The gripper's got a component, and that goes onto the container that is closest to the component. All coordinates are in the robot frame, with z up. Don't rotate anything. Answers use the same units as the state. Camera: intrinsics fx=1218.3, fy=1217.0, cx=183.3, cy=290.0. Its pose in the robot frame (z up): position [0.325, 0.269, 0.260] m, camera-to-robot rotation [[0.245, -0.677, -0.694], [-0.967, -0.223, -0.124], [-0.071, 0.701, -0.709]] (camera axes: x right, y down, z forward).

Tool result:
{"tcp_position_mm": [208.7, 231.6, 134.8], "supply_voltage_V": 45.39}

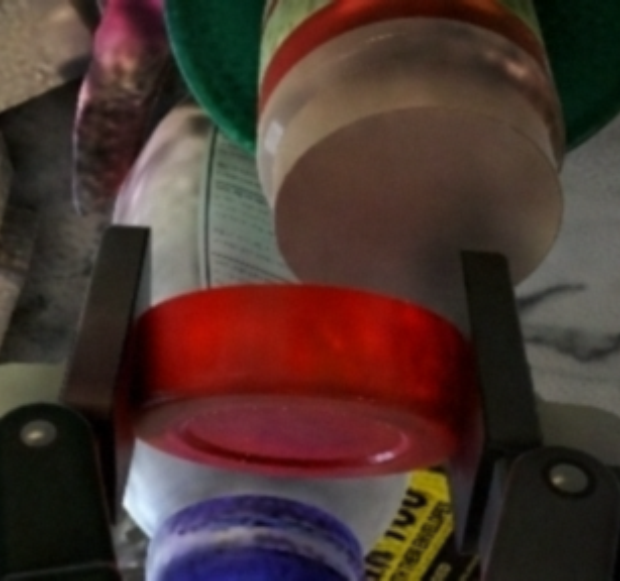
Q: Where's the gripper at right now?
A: [208.7, 231.6, 134.8]
